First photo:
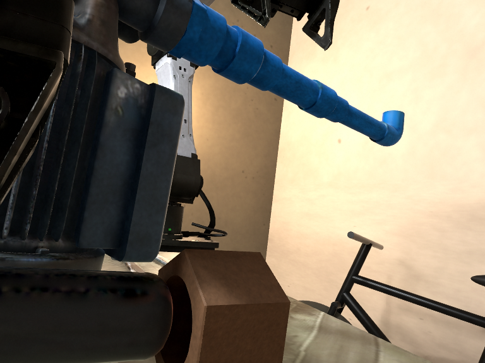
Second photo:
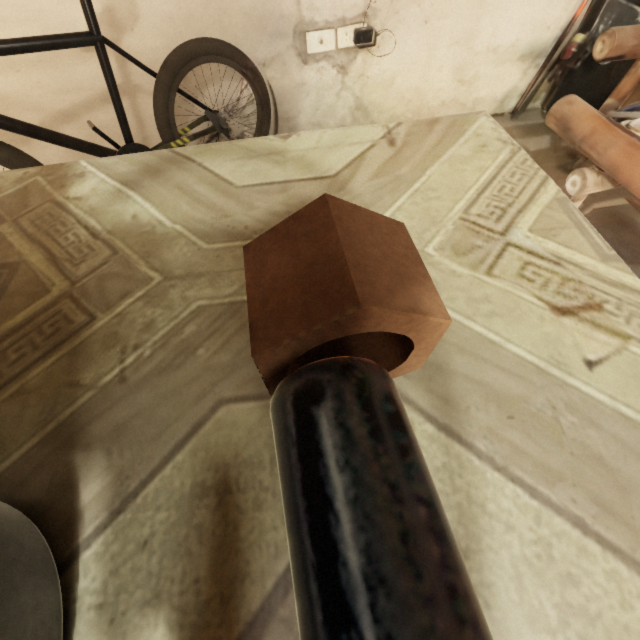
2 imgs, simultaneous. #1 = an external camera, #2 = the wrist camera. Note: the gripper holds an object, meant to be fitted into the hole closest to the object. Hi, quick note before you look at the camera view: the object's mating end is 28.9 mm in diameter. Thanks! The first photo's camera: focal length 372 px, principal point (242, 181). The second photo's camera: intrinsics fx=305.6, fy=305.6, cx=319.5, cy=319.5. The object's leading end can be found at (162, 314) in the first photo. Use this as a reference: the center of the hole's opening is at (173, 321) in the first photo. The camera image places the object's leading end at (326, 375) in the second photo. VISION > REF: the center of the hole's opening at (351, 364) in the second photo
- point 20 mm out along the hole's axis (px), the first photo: (113, 324)
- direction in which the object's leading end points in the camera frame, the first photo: [0.83, 0.17, 0.53]
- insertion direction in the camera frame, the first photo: [0.85, 0.13, 0.51]
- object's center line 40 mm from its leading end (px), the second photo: (378, 594)
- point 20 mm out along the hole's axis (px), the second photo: (374, 451)
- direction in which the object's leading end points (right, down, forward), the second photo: [-0.20, -0.81, 0.55]
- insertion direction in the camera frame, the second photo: [-0.19, -0.83, 0.52]
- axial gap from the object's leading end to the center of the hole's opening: 2 mm
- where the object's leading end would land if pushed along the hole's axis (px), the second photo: (325, 368)
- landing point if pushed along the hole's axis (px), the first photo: (166, 314)

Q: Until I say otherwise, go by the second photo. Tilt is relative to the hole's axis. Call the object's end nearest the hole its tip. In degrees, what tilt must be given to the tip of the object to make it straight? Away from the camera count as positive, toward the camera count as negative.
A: -2°

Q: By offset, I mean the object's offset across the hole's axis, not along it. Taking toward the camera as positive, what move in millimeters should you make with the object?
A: -1 mm

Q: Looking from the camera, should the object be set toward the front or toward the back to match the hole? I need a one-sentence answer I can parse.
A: It should be set toward the back.

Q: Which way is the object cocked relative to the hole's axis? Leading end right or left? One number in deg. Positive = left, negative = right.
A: +1
